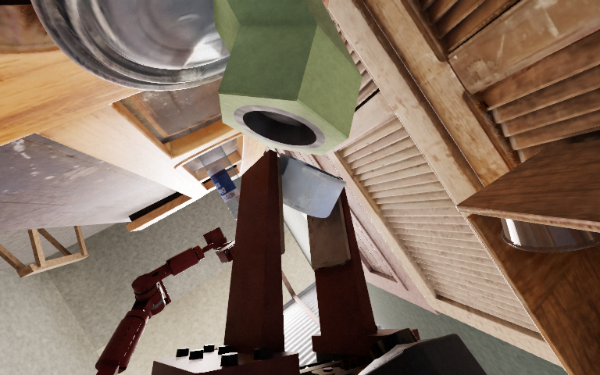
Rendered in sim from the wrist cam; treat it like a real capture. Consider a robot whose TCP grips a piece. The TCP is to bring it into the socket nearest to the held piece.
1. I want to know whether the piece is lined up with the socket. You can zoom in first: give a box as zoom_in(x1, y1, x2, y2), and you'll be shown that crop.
zoom_in(190, 10, 470, 290)
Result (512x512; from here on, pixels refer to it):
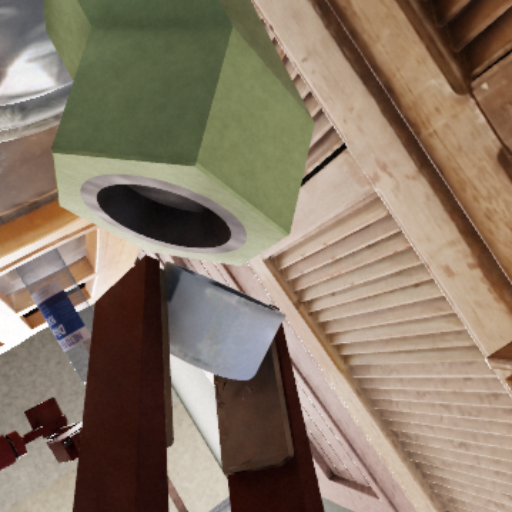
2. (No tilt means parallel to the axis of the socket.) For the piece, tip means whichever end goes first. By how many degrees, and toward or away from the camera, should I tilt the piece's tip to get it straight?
18 degrees, away from the camera.
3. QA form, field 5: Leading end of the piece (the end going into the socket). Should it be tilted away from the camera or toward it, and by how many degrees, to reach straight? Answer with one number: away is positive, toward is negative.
18°
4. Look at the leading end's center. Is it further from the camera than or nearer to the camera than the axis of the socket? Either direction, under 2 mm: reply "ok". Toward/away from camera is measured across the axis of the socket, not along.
ok
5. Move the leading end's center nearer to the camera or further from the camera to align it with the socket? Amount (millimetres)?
0.9 mm nearer
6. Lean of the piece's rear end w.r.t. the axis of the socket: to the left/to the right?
Left
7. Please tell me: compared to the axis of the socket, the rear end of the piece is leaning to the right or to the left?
Left
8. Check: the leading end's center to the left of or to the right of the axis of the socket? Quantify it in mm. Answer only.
18.3 mm right
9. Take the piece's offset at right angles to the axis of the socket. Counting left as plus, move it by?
18.3 mm
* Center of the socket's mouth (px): (164, 220)
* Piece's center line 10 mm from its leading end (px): (209, 325)
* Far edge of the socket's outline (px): (163, 242)
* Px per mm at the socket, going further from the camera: 1.6
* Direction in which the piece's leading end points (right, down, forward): [0.40, -0.90, -0.14]
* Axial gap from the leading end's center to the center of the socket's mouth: 11.8 mm
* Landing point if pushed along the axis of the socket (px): (237, 241)
